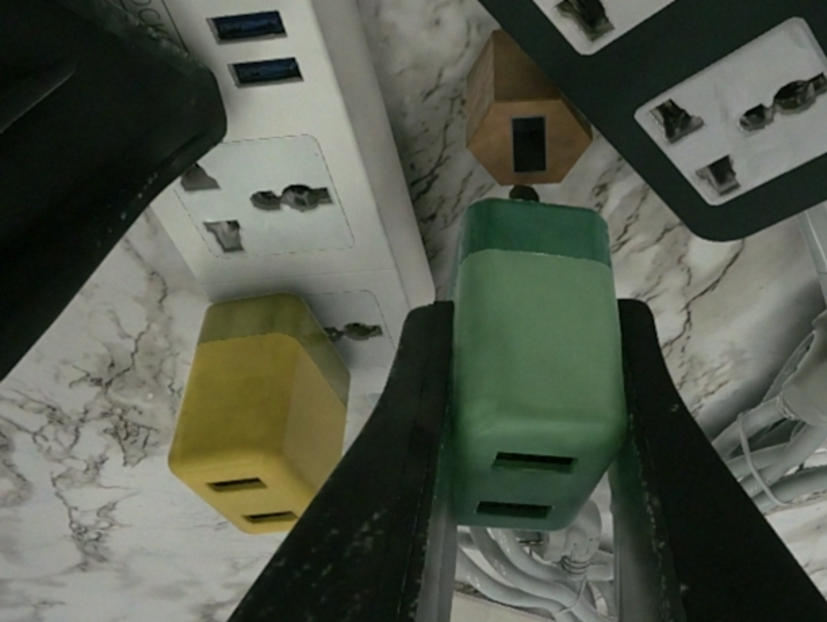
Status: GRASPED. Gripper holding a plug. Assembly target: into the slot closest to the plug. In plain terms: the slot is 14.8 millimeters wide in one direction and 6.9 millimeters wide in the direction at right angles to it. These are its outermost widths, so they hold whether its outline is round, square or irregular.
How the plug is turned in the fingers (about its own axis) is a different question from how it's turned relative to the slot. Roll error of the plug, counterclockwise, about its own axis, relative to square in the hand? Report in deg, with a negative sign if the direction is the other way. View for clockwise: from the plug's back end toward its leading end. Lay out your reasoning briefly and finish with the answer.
Across its leading end, its midline runs from (504, 207) to (529, 210)
Square in the fingers, that would run from (504, 209) to (530, 208)
So it's rolled about 11° clockwise
=> -11
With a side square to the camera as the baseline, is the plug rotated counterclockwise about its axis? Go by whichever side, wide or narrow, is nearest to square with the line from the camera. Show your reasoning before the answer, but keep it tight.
Across its leading end, its midline runs from (504, 207) to (529, 210)
Square to the camera, that would run from (504, 209) to (530, 208)
So it's rolled about 12° clockwise
=> no
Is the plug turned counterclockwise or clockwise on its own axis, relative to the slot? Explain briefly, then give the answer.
Across its leading end, its midline runs from (504, 207) to (529, 210)
Matched to the slot, that would run from (504, 209) to (530, 208)
So it's rolled about 13° clockwise
=> clockwise
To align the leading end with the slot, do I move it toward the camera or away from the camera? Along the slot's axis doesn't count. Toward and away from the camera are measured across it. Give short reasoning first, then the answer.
Leading end at (517, 209), slot at (529, 145)
Gap along the axis ≈ 13.0 mm
Pushed straight in, it lands at (515, 165)
Its miss has a component of 19.3 px away from the camera
Scale that way ≈ 3.54 px/mm
Offset = 19.3 / 3.54 = 5.5 mm
=> toward
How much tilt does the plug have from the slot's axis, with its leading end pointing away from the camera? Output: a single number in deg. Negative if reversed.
0
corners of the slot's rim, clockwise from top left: (511, 118), (545, 116), (546, 170), (514, 172)
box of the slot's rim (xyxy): [511, 116, 546, 172]
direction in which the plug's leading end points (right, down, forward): [0.00, -0.81, 0.59]
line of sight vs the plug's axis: 46 deg
